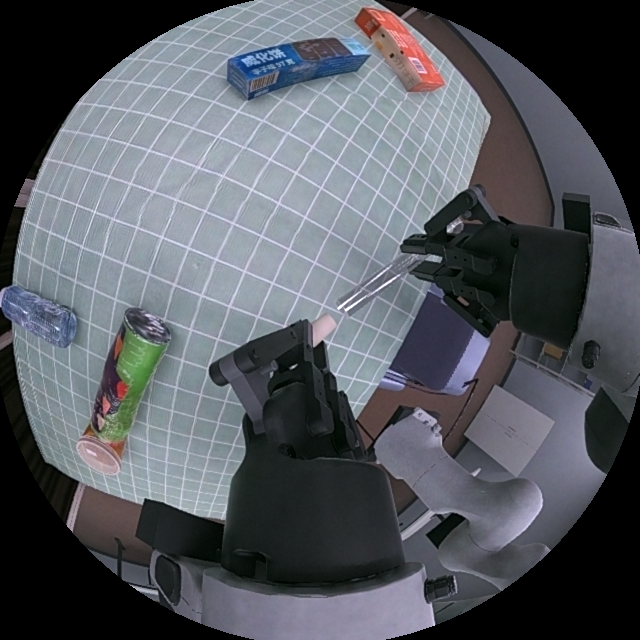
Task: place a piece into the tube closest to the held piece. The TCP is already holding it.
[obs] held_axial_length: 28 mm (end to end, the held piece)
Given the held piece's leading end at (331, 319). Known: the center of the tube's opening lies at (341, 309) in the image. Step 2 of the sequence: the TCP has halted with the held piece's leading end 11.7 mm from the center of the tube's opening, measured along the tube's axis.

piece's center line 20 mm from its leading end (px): (313, 333)
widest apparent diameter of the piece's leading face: 18 px
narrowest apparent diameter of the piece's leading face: 3 px
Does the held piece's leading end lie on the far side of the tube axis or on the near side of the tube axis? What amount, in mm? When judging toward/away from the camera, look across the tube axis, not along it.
Unclear from this view: somewhere between 7.0 mm to the near side and 8.0 mm to the far side. I'd look again from closer, or from another side.
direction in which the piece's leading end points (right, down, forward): [0.78, -0.62, 0.10]
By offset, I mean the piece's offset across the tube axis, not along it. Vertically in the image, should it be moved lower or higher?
Higher
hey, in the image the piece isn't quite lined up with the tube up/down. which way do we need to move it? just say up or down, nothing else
up
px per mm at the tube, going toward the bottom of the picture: 1.1
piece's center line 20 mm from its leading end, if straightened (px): (313, 332)
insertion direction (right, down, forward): [0.80, -0.58, 0.15]
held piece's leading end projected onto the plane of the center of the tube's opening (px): (342, 311)
